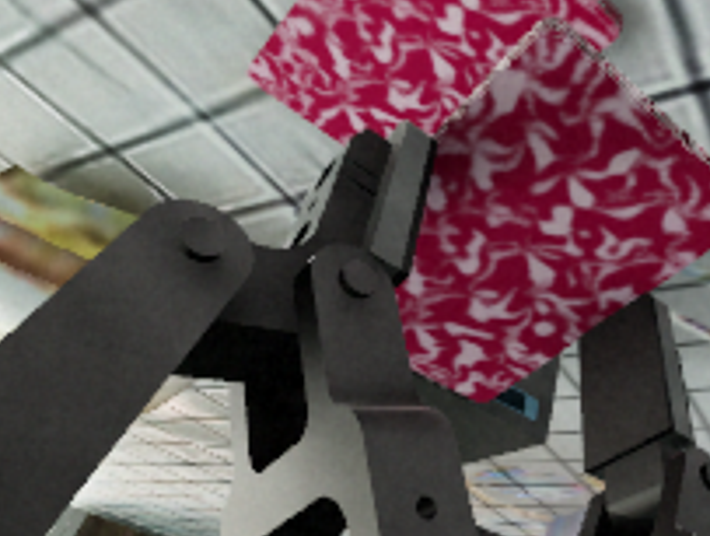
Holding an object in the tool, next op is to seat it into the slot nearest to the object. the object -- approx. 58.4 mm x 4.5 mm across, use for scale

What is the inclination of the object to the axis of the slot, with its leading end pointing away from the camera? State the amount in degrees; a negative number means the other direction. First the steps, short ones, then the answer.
If it were straight, the object would be seen about 34° from end-on
It's seen about 45° from end-on
Its back end leans 45 - 34 = 11° away from the camera, so its leading end points towards the camera
Answer: -11
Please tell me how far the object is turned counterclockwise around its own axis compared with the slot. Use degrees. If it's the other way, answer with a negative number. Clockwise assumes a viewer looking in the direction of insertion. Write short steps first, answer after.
Across its leading end, its midline runs from (289, 299) to (479, 396)
Matched to the slot, that would run from (289, 298) to (479, 397)
So it's rolled about 0°
Answer: 0
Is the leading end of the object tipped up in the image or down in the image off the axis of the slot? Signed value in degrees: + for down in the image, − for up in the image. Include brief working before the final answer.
Leading end at (391, 351)
50 mm back along its center line: (524, 240)
If it were straight, that would be at (519, 284)
The difference has a component of 40.0 px up in the image
At about 4.91 px/mm, that's 40.0 / 4.91 = 8.1 mm
Its back end leans asin(8.1 / 50) = 9° that way, so its leading end points down in the image
Answer: 9
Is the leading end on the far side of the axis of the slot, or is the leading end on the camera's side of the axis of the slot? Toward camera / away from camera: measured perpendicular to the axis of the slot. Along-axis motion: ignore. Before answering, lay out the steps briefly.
Leading end at (391, 351), slot at (453, 365)
Gap along the axis ≈ 22.5 mm
Pushed straight in, it lands at (349, 374)
Its miss has a component of 97.3 px towards the camera
Scale that way ≈ 2.95 px/mm
Offset = 97.3 / 2.95 = 33.0 mm
Answer: Camera's side
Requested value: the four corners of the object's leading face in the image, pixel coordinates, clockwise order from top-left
(293, 293), (480, 390), (479, 404), (288, 307)
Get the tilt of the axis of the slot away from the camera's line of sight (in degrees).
38°
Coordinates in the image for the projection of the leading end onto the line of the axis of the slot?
(498, 345)
